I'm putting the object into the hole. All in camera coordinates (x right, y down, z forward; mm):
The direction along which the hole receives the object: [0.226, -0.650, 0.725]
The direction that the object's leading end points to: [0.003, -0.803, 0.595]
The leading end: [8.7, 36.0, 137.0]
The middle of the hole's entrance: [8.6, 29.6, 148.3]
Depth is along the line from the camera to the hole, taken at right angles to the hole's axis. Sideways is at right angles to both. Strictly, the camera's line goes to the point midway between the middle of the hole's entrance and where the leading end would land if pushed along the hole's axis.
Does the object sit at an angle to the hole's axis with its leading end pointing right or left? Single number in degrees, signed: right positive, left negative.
-14

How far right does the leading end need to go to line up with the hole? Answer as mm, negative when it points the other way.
-3

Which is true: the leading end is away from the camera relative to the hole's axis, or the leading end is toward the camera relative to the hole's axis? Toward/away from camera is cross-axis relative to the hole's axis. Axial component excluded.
Toward

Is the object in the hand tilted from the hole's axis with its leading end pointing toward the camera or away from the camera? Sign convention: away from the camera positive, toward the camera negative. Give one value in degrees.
-11
